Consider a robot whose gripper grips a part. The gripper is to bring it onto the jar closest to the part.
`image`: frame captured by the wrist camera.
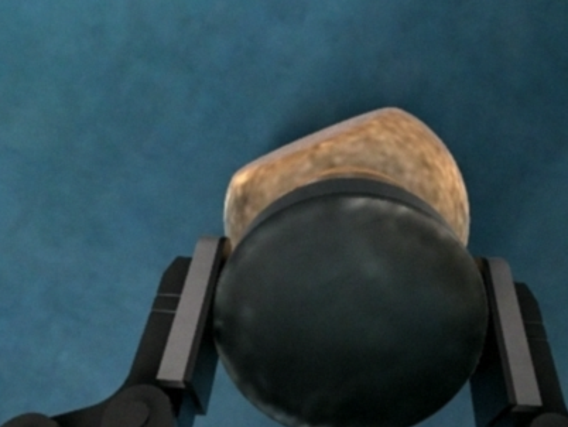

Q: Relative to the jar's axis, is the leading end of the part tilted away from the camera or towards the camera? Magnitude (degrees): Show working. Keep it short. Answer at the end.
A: If it were straight, the part would be seen about 24° from end-on
It's seen about 27° from end-on
Its tail end leans 27 - 24 = 3° away from the camera, so its leading end points towards the camera
Answer: towards, 3°

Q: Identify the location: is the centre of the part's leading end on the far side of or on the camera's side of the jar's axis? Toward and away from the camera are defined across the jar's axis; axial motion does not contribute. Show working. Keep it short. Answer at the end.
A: Leading end at (348, 296), jar at (350, 266)
Gap along the axis ≈ 9.1 mm
Pushed straight on, it lands at (347, 282)
Its miss has a component of 16.3 px away from the camera
Scale that way ≈ 3.33 px/mm
Offset = 16.3 / 3.33 = 4.9 mm
Answer: far side

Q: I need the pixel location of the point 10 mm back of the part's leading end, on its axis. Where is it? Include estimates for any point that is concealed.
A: (349, 315)

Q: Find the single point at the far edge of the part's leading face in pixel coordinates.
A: (355, 399)

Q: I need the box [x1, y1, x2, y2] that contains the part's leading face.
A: [226, 177, 469, 399]

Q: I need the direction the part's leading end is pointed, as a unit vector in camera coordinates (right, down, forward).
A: [0.00, -0.27, 0.96]
